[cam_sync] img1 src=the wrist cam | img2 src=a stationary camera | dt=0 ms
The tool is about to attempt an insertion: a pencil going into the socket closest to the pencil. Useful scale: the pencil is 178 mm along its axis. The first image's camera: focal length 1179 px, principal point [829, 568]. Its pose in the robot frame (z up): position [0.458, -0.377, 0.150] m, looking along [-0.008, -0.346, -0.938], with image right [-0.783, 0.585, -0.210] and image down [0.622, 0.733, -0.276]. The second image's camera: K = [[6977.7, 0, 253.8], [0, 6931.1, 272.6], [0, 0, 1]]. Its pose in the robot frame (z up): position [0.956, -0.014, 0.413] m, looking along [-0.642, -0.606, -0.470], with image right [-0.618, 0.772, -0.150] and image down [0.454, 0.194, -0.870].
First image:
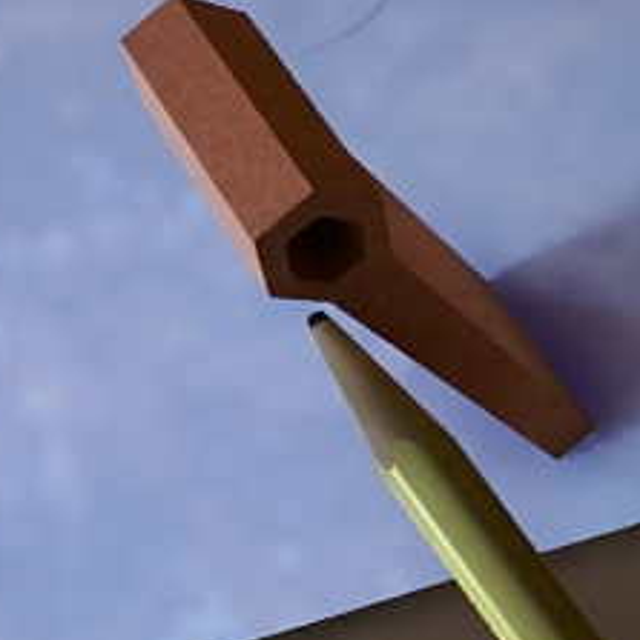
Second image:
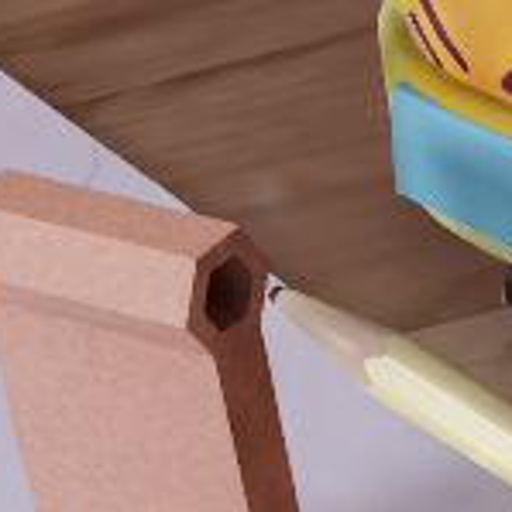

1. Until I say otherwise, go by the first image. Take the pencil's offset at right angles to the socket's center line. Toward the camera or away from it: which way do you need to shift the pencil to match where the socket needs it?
Away
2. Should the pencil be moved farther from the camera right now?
Yes
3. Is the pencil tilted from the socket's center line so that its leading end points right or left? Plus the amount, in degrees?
Left, 2°
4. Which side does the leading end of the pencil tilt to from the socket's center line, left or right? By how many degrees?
Left, 2°
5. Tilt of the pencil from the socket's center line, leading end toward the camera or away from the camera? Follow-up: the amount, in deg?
Toward, 19°
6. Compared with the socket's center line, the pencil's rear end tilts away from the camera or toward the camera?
Away
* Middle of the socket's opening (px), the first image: [327, 250]
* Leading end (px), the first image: [313, 313]
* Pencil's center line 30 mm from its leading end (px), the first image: [500, 569]
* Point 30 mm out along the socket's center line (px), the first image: [470, 459]
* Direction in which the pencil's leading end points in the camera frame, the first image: [-0.59, -0.80, 0.03]
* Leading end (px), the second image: [270, 290]
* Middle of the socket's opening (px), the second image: [228, 293]
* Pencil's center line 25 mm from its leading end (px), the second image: [451, 404]
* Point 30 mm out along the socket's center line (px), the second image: [448, 349]
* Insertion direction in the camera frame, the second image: [-0.77, -0.19, 0.61]
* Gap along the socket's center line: 10 mm
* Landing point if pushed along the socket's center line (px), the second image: [201, 273]
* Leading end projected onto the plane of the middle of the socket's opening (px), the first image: [270, 248]
